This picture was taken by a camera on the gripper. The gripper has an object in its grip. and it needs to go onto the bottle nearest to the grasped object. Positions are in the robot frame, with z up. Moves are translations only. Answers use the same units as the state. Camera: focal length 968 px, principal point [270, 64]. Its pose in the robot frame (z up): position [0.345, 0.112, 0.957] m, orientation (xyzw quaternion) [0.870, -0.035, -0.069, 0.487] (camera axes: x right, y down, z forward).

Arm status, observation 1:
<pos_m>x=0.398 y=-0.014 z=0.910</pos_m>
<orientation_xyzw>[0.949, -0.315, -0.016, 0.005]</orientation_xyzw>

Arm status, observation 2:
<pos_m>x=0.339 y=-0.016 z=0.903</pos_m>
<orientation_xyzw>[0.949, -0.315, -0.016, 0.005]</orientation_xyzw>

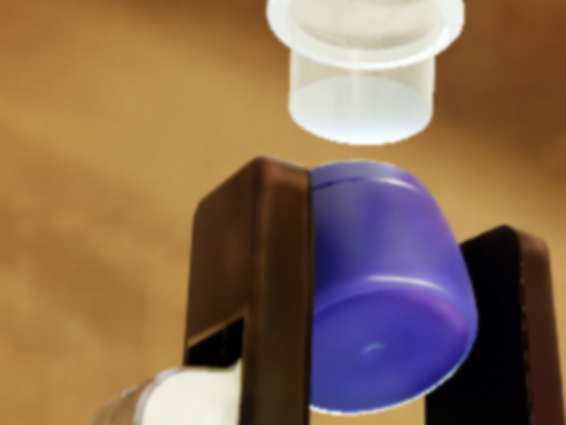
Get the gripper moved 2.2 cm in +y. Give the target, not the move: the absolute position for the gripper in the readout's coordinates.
x=0.339 y=0.006 z=0.903
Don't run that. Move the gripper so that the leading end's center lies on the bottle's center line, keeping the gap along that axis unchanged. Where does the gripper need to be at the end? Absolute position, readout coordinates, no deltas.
x=0.341 y=-0.016 z=0.903
